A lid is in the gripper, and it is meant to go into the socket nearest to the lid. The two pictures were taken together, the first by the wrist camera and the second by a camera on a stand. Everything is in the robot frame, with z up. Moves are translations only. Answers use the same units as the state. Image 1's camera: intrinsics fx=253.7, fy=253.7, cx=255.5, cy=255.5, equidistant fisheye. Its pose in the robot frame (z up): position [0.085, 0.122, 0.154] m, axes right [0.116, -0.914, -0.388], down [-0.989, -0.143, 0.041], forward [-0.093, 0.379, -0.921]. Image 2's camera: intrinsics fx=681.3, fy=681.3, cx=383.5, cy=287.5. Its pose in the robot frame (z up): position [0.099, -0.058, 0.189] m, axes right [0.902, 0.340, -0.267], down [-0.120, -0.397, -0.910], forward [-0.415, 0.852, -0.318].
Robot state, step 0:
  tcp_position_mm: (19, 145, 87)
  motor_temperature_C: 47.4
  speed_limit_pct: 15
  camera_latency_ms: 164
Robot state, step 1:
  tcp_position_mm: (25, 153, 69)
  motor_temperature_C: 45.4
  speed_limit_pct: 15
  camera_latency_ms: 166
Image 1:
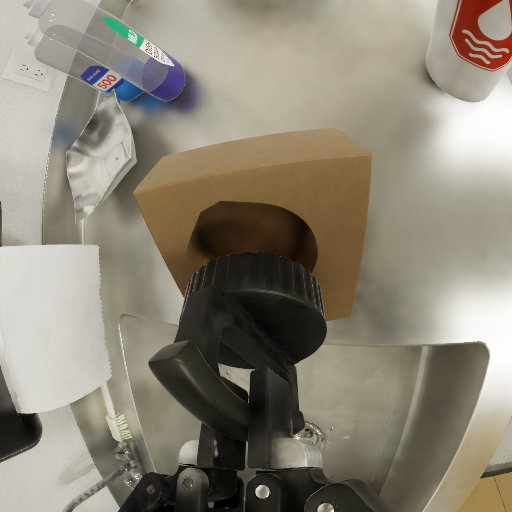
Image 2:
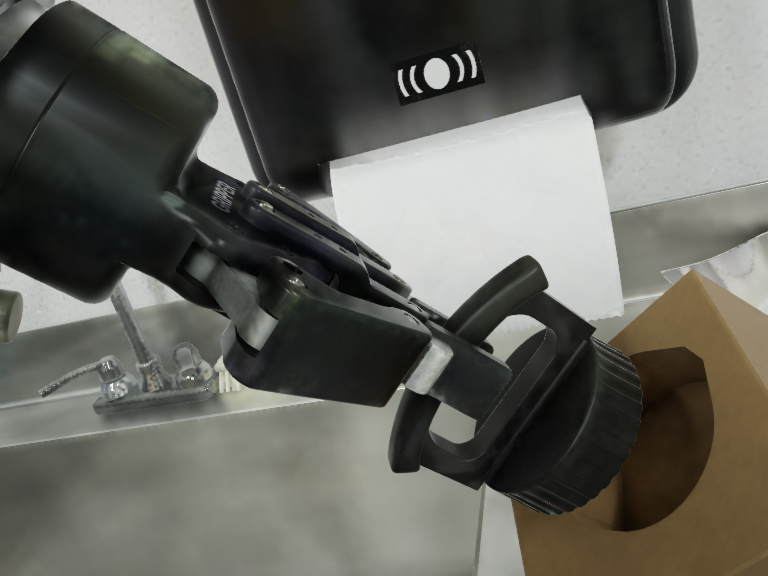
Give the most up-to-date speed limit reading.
15%
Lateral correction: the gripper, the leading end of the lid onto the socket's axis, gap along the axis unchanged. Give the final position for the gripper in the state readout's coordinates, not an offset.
(33, 151, 74)
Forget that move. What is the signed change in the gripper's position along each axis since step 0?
(6, 8, -18)
